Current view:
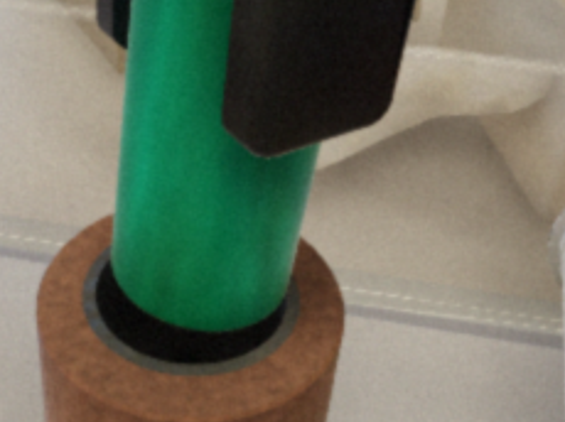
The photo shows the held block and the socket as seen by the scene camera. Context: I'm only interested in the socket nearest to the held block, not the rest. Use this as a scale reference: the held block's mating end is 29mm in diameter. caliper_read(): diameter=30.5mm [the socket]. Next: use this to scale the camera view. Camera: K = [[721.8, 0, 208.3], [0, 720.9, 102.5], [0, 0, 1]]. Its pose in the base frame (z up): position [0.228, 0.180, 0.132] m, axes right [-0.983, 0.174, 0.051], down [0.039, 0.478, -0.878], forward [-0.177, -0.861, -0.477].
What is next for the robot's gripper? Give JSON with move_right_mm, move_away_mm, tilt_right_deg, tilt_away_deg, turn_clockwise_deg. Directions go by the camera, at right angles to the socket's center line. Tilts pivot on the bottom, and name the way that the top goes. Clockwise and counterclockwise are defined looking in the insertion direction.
{"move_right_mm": -1.0, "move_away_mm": -1.8, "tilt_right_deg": -5, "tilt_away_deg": -1, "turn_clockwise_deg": 0}
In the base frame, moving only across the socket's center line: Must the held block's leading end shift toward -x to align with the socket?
no
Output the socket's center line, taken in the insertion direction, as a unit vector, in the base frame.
[0.00, 0.00, -1.00]
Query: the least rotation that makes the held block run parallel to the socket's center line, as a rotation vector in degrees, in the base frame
[0, 5, 0]
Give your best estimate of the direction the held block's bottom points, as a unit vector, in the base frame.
[0.09, 0.00, -1.00]
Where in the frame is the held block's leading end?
[199, 267]
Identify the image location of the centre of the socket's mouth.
[191, 289]
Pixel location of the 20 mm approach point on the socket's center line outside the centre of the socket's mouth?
[197, 186]
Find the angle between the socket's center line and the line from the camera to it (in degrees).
47
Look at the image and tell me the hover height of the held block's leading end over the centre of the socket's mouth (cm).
0.29
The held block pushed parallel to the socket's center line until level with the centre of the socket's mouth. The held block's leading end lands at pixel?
[198, 281]
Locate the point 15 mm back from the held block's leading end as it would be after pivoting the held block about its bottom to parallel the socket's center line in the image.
[203, 191]
